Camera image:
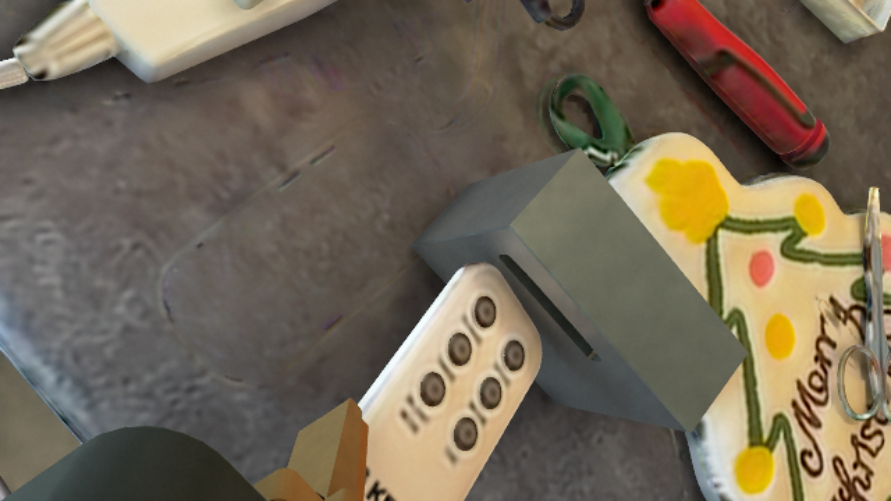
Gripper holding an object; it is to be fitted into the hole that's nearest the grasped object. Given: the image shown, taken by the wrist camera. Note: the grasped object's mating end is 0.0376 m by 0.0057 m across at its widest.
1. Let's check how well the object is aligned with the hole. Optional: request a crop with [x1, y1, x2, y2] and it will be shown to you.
[200, 61, 640, 501]
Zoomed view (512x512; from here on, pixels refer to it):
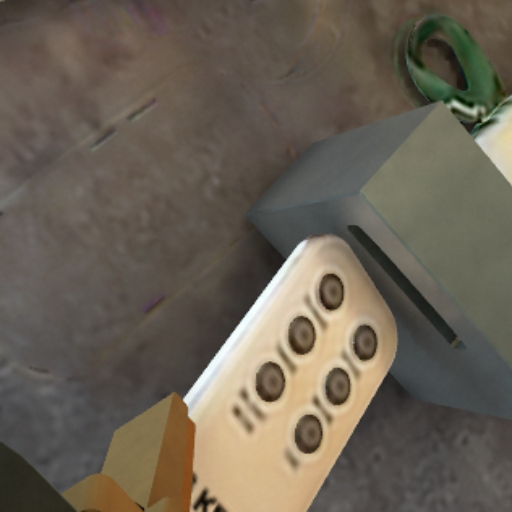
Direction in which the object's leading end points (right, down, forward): [0.50, -0.64, 0.58]
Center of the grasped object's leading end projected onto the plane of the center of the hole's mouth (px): (369,273)
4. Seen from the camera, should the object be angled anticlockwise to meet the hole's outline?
Yes
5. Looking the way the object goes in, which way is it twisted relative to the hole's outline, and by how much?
Clockwise, 13°
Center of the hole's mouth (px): (408,288)
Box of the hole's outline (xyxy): [348, 225, 465, 350]
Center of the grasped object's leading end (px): (364,278)
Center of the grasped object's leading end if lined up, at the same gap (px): (403,294)
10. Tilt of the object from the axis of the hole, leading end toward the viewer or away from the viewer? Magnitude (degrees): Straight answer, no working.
Away, 16°
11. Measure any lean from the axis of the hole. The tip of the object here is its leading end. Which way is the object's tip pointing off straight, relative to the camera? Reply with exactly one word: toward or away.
away
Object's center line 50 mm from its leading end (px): (250,450)
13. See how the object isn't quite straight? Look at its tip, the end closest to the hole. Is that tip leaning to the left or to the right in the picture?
Left
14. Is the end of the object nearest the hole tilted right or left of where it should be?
left
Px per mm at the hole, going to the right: 4.6
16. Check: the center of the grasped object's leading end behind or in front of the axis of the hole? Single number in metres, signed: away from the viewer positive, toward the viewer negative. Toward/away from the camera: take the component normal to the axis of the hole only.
0.009
